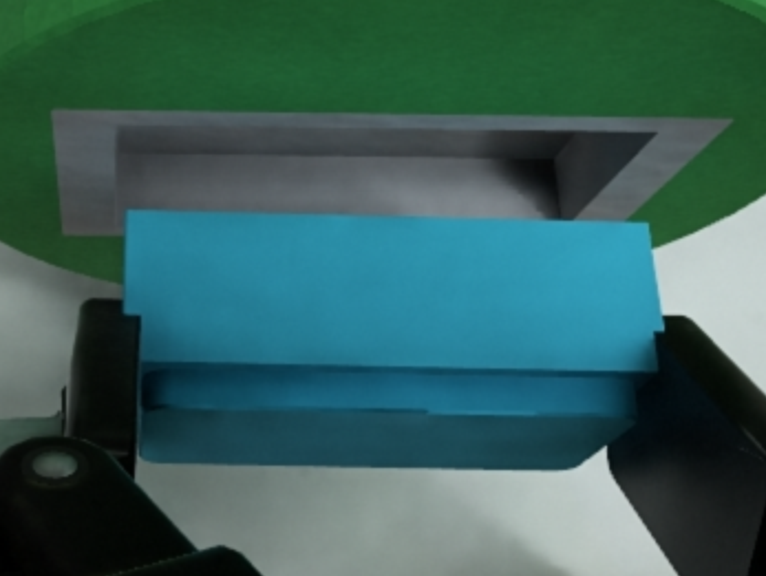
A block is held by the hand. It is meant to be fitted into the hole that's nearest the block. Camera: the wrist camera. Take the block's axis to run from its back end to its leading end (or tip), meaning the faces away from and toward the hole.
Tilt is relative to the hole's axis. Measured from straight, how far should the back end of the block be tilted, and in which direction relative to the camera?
4°, away from the camera

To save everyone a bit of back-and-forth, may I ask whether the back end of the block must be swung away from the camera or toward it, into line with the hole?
Away

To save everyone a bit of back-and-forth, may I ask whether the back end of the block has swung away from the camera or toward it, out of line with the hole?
Toward

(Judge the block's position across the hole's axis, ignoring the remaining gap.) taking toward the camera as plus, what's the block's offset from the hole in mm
+6.6 mm

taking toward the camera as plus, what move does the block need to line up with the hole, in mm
-6.6 mm

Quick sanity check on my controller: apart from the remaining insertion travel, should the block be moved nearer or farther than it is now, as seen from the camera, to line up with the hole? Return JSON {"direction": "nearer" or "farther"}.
{"direction": "farther"}
